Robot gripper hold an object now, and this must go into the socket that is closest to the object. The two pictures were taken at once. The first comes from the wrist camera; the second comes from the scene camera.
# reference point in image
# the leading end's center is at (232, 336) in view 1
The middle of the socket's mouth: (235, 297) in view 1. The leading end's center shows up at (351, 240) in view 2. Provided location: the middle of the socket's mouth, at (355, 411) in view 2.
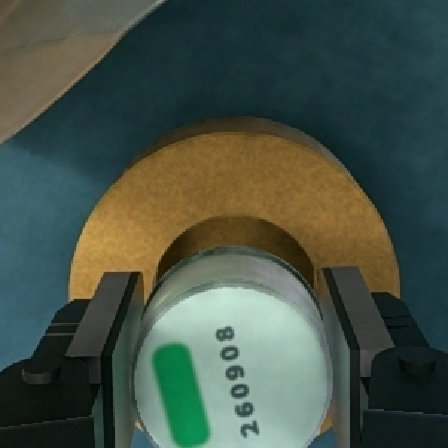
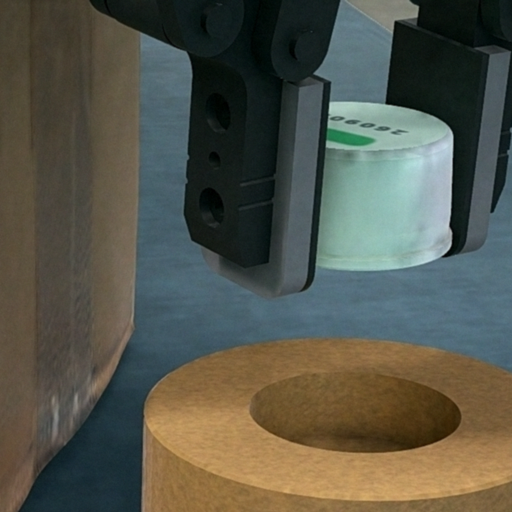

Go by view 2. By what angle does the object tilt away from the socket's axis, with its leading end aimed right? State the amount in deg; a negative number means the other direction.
0
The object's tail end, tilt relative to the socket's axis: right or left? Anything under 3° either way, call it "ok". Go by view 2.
ok
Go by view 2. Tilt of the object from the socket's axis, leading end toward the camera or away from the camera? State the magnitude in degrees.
Toward, 1°
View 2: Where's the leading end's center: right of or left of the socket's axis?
Left
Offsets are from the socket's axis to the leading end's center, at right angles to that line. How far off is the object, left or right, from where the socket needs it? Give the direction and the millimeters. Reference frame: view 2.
2 mm left
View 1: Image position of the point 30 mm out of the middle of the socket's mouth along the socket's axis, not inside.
(234, 351)
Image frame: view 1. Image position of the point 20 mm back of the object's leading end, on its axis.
(231, 383)
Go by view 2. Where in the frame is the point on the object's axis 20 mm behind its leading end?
(357, 126)
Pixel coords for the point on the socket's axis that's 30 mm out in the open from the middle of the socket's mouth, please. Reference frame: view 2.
(363, 246)
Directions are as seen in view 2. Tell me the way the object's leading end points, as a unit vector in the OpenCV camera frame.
[-0.05, 0.94, 0.33]
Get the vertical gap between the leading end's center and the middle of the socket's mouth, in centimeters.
3.0 cm
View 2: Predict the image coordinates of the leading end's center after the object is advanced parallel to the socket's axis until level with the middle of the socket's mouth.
(343, 406)
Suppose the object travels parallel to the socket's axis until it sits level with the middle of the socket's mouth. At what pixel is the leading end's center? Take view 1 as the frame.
(233, 284)
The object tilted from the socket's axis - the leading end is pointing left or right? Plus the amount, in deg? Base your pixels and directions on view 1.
0°
